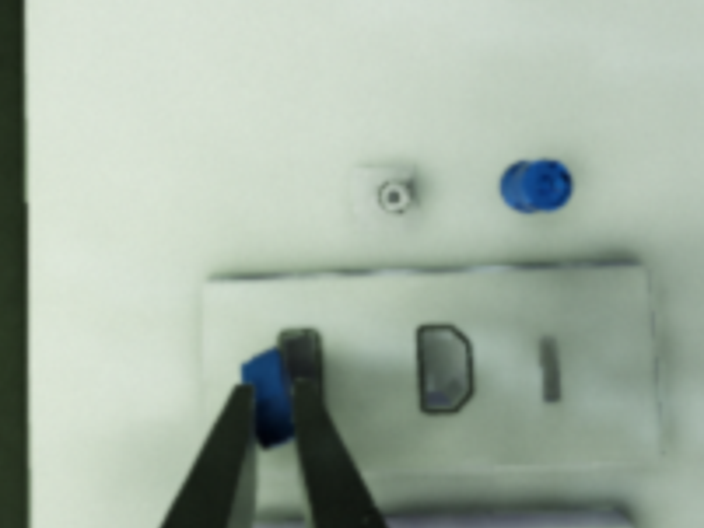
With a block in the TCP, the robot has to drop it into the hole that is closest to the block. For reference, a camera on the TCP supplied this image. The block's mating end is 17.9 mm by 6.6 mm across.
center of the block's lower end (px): (278, 383)
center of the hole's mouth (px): (300, 374)
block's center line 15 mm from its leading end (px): (275, 403)
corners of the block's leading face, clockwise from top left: (252, 356), (275, 346), (303, 411), (280, 422)
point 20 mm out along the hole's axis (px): (299, 401)
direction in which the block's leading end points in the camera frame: [0.01, 0.07, 1.00]
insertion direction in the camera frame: [0.01, 0.06, 1.00]
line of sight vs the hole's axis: 16°
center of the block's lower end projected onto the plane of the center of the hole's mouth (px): (278, 382)
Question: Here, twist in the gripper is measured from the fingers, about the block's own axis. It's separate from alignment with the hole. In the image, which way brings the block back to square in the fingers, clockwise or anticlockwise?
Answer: clockwise
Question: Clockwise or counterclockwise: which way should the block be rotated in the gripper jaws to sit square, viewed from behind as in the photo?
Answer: Clockwise
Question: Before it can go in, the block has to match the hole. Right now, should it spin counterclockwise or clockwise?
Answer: clockwise
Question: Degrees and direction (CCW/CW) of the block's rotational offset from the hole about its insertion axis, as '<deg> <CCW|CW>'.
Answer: 21 CCW
